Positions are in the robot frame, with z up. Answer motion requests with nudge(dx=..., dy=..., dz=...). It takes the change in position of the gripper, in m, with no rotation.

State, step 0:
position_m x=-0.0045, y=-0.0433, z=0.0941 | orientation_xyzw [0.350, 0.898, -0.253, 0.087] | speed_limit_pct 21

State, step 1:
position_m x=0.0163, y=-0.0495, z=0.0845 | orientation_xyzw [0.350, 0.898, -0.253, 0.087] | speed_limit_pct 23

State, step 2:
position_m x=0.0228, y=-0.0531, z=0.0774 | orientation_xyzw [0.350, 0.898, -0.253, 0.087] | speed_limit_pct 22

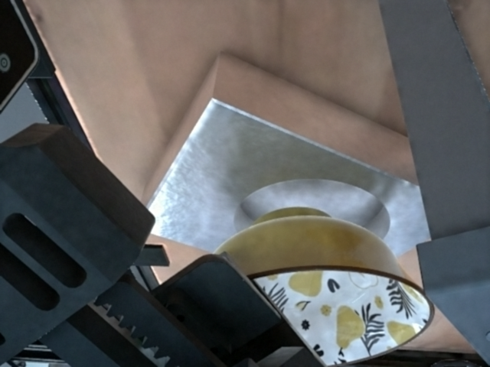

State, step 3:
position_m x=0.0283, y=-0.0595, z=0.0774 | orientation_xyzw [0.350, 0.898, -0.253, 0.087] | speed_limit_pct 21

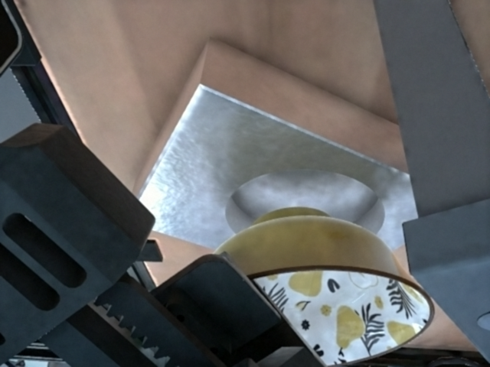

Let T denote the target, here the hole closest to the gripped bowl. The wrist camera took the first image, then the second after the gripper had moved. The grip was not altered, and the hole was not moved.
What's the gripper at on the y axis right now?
-0.0595 m
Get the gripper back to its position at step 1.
nudge(dx=-0.0120, dy=0.0100, dz=0.0071)
